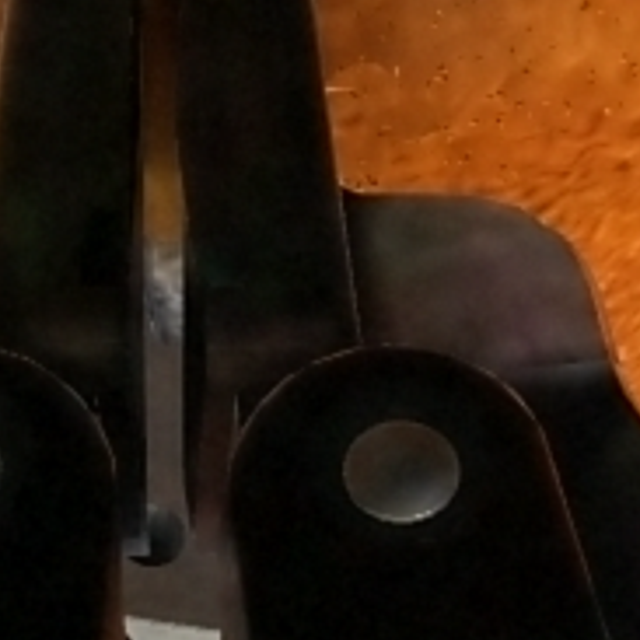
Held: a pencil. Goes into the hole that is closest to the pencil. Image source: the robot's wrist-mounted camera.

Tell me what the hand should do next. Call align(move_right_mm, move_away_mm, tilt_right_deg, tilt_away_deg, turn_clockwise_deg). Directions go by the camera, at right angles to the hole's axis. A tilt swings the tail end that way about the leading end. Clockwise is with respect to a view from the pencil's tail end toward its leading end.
align(0.2, -3.5, 5, -9, 0)
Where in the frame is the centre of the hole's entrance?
[150, 535]
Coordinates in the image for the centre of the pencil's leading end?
[173, 331]
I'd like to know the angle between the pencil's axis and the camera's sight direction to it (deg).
42°
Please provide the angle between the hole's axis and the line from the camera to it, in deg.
24°
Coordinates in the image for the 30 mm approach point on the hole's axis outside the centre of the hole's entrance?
[168, 388]
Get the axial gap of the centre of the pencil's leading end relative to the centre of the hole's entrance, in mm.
33 mm
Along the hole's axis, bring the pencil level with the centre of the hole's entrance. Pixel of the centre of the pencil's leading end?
[152, 504]
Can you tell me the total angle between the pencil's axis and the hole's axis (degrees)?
11°
